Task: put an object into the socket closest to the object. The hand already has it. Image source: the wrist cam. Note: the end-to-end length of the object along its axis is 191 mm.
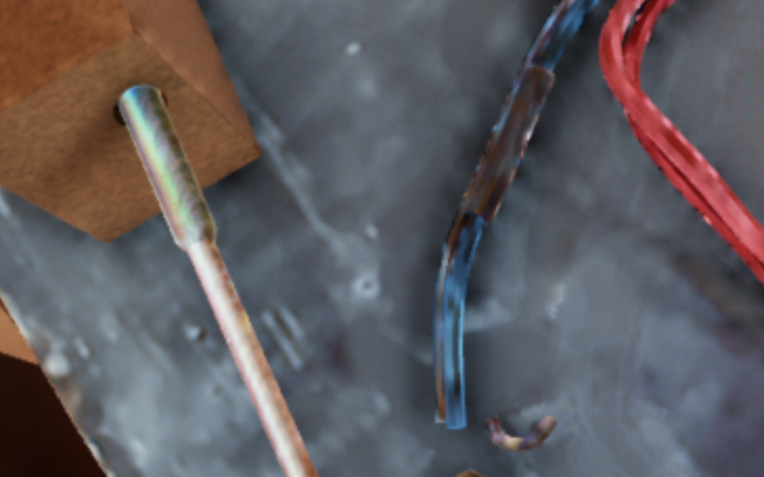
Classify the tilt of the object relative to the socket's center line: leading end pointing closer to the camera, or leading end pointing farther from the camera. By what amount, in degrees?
closer, 1 degree

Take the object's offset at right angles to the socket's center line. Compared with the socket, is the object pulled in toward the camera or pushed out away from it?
Pulled in

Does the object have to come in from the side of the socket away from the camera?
No

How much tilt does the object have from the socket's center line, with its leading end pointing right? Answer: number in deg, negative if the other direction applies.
0
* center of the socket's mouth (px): (140, 108)
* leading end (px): (138, 97)
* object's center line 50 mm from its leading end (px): (230, 318)
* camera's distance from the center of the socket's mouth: 23.8 cm
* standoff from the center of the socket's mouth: 0.19 cm
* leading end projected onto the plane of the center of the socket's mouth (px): (134, 89)
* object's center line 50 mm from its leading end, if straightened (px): (229, 318)
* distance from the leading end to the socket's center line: 0.69 cm
